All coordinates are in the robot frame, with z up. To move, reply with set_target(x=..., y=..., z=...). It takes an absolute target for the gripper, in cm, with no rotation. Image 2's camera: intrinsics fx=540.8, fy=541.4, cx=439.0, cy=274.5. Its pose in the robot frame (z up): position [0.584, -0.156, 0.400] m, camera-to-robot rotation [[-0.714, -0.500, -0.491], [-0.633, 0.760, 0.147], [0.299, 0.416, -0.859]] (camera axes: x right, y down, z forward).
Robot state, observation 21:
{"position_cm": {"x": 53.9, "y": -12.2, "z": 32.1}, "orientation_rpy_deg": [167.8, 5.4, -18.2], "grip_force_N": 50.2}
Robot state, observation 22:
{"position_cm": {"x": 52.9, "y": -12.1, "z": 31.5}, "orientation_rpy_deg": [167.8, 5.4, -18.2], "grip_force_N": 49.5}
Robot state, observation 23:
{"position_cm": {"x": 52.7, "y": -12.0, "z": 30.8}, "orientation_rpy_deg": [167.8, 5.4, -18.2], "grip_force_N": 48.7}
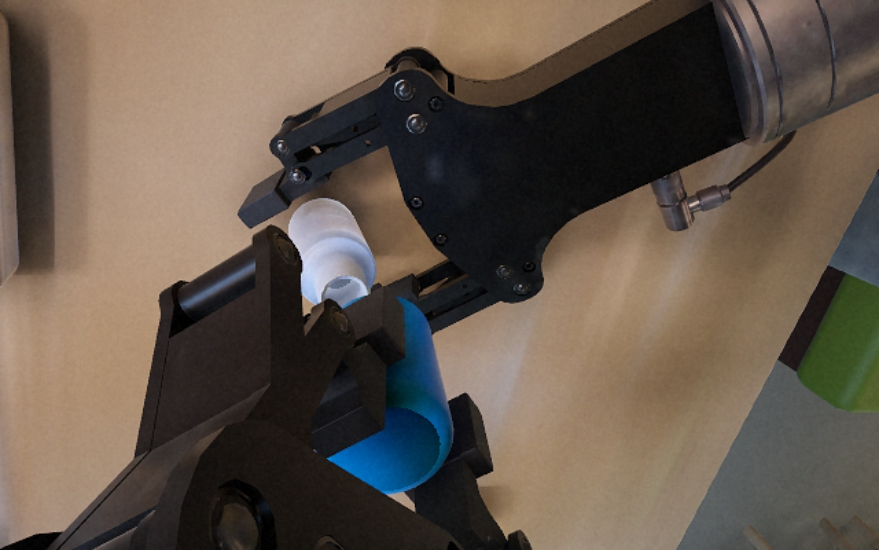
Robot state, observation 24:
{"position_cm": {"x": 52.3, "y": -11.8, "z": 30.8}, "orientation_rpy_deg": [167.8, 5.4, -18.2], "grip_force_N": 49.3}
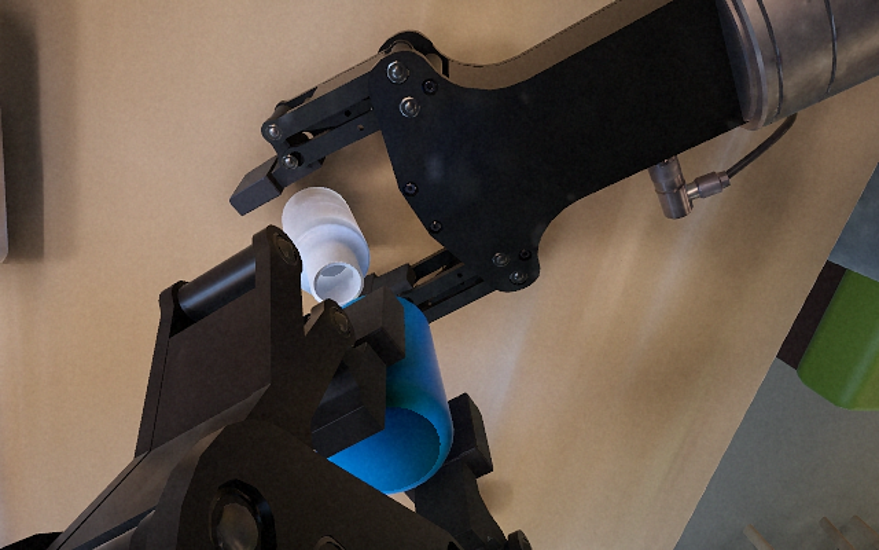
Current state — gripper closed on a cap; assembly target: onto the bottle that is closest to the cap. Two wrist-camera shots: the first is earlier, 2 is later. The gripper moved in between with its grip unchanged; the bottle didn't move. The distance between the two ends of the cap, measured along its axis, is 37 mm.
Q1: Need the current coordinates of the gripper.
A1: {"x": 52.3, "y": -11.8, "z": 30.8}
